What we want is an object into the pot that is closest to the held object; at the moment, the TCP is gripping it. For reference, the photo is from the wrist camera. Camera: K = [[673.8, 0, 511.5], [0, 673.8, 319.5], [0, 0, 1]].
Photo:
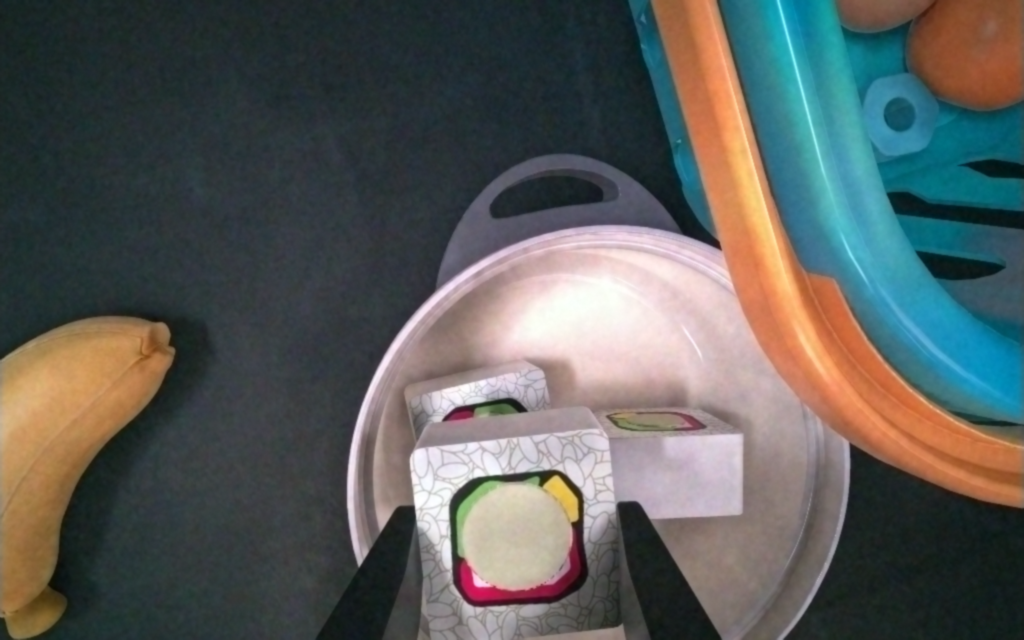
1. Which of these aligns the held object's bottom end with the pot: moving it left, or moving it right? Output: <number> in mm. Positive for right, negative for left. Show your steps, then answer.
Leading end at (516, 499), pot at (611, 485)
Gap along the axis ≈ 3.2 mm
Pushed straight in, it lands at (513, 494)
Its miss has a component of 97.6 px left
Scale that way ≈ 4.46 px/mm
Offset = 97.6 / 4.46 = 21.9 mm
Final answer: +21.9
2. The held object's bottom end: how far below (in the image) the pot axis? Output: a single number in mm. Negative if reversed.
+1.0
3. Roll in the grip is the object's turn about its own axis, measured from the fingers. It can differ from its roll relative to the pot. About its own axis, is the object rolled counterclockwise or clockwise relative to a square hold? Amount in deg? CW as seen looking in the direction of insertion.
4° counterclockwise
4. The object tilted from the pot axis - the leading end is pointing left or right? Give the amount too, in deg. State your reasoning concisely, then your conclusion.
Leading end at (516, 499)
20 mm back along its center line: (518, 535)
If it were straight, that would be at (531, 537)
The difference has a component of 12.3 px left
At about 5.39 px/mm, that's 12.3 / 5.39 = 2.3 mm
Its rear end leans asin(2.3 / 20) = 7° that way, so its leading end points right
Final answer: 7° right
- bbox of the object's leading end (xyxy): [421, 404, 608, 593]
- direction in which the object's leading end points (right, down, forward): [-0.02, -0.07, 1.00]
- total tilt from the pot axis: 7°
